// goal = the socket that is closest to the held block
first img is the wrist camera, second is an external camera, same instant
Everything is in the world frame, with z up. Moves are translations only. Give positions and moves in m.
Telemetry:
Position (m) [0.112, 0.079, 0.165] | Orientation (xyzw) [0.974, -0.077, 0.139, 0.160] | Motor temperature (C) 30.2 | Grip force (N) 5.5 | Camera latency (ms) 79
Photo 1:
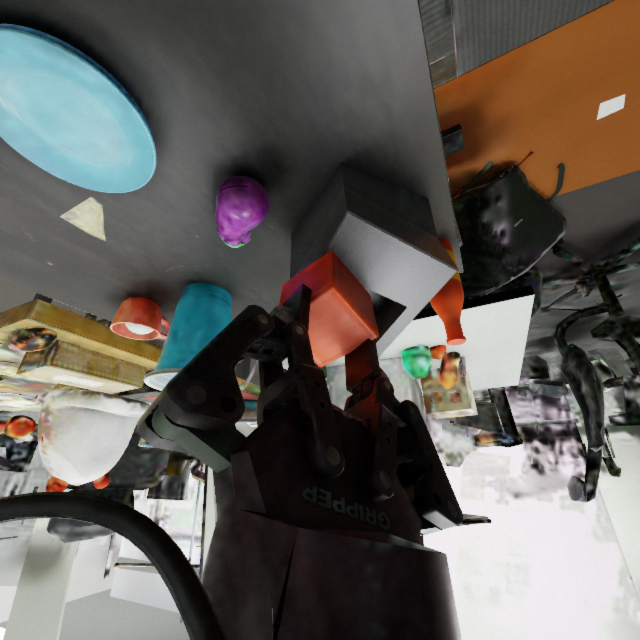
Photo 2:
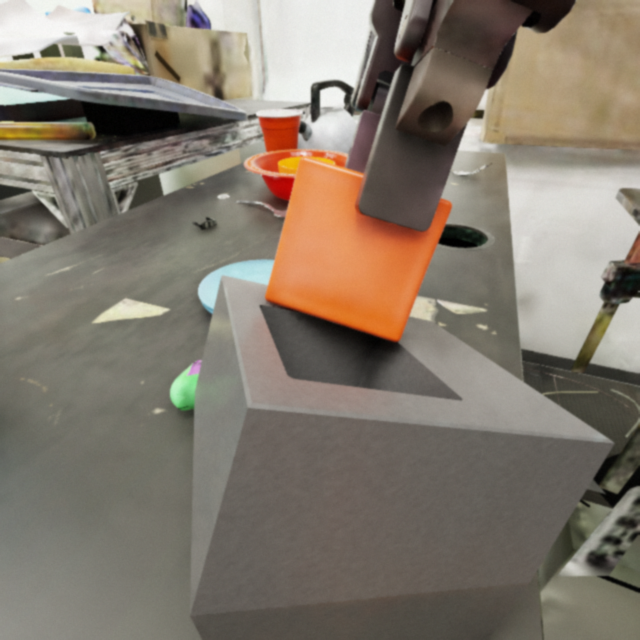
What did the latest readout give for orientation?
[0.974, -0.077, 0.139, 0.160]
